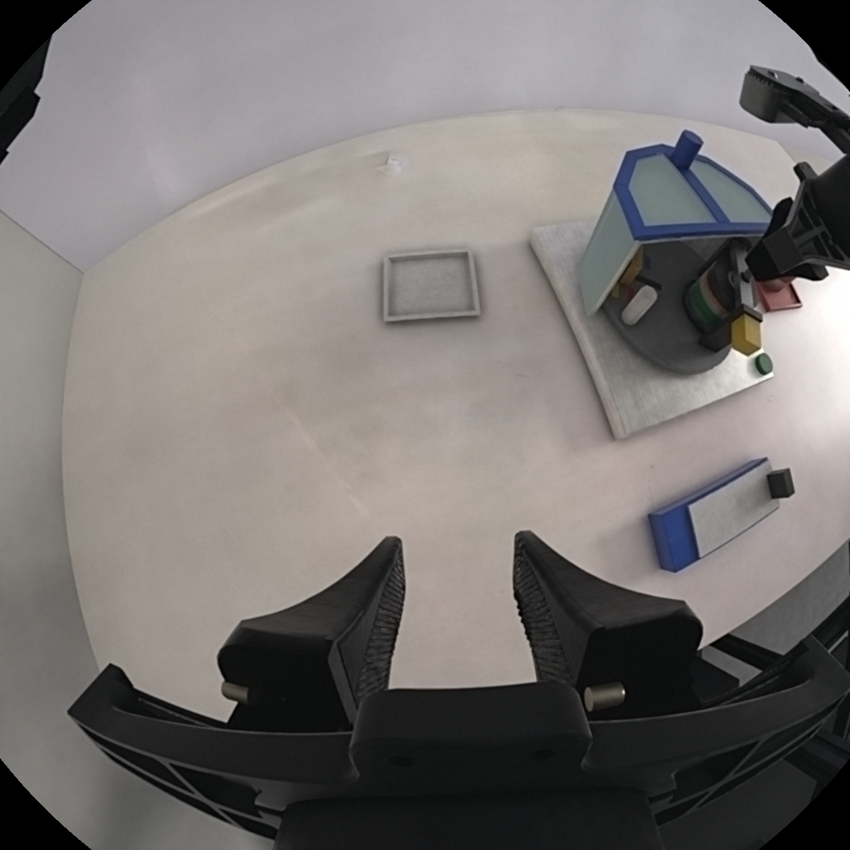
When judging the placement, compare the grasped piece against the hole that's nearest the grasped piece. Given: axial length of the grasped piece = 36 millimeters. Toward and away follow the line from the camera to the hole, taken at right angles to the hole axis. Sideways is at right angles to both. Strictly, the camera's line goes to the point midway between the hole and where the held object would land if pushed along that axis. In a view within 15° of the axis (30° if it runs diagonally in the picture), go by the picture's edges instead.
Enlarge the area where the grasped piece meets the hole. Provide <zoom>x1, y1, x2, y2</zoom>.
<zoom>690, 230, 790, 330</zoom>
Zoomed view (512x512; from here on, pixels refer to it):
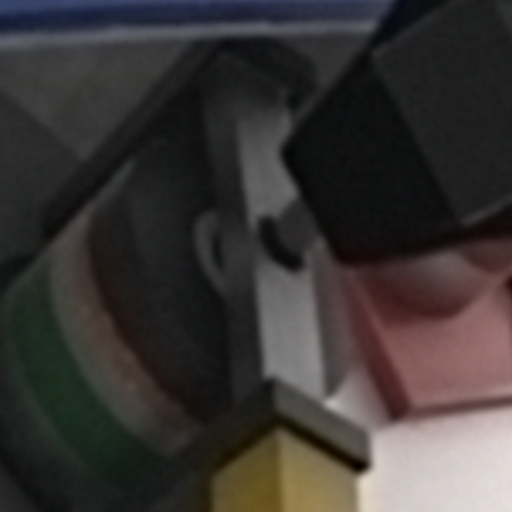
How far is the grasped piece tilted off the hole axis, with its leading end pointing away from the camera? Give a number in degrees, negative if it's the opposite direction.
+5
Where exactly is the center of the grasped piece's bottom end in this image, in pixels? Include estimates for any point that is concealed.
(289, 237)
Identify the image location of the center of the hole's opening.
(280, 243)
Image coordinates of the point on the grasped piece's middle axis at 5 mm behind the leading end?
(304, 223)
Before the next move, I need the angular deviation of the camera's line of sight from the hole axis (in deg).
56°
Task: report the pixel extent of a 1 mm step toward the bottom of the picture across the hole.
6.2
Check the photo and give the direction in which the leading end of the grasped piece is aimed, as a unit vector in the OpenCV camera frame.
[0.14, 0.17, 0.98]
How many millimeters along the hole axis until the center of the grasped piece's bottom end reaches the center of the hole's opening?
2.3 mm
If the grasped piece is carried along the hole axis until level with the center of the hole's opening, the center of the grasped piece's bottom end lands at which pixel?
(281, 244)
